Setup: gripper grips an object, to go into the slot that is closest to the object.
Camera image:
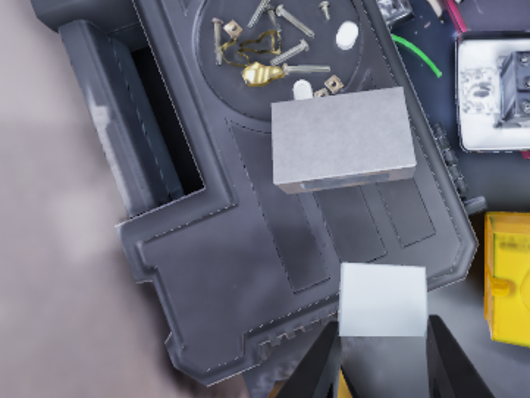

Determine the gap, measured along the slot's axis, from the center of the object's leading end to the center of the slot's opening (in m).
0.031 m

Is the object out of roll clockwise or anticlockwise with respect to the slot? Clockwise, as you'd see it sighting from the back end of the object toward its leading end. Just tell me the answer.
Clockwise

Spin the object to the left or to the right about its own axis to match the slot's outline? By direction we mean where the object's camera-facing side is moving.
Left

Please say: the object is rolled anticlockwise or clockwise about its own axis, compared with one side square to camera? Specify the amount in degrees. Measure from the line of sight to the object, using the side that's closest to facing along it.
Clockwise, 15 deg

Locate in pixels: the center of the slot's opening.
[345, 181]

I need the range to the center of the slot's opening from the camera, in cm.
11.3 cm

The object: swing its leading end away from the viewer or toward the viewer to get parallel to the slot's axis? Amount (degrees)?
Toward, 9 deg

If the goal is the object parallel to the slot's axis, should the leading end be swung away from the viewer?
No

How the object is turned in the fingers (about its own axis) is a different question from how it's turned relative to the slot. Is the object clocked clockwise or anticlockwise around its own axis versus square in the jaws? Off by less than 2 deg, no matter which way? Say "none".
Clockwise

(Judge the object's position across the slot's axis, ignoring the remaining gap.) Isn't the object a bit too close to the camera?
Yes

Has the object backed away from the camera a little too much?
No

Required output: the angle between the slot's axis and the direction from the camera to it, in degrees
73 deg

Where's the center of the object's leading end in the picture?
[384, 265]
